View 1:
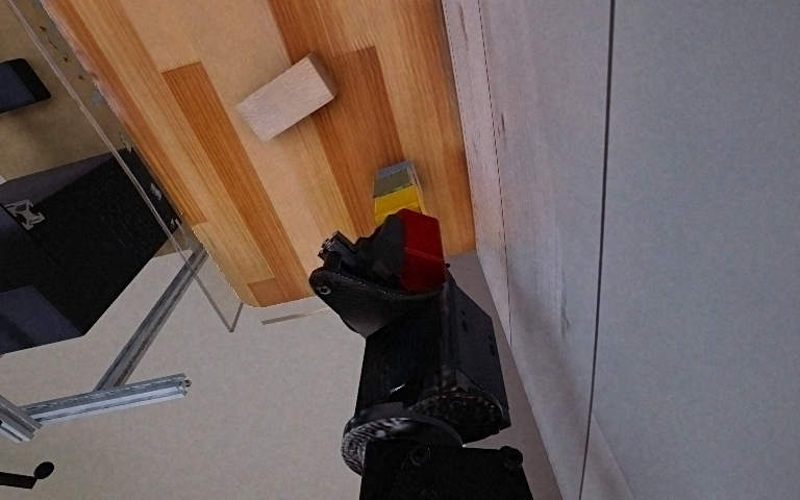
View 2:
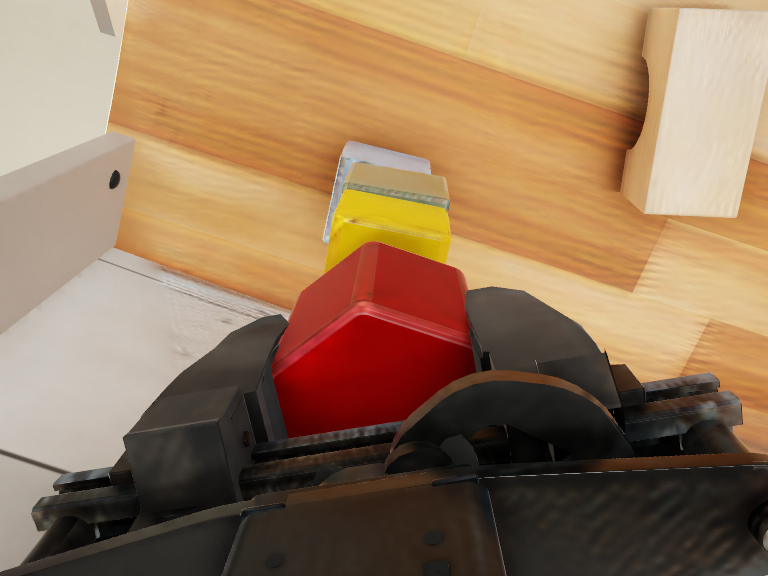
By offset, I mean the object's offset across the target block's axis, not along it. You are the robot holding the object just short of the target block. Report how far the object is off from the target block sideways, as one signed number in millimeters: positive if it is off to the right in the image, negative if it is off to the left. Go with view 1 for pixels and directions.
+2.7 mm
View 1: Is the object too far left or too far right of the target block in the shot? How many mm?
Right, 2.7 mm
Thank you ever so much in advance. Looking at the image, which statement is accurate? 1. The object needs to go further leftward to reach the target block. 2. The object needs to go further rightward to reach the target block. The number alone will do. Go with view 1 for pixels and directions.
1
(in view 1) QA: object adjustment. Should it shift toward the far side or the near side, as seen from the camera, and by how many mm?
Far side, 3.9 mm
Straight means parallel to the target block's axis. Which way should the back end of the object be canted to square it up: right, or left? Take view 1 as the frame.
It should be canted right.
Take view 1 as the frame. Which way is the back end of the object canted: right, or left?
It's canted left.
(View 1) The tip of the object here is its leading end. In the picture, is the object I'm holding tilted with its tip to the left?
No
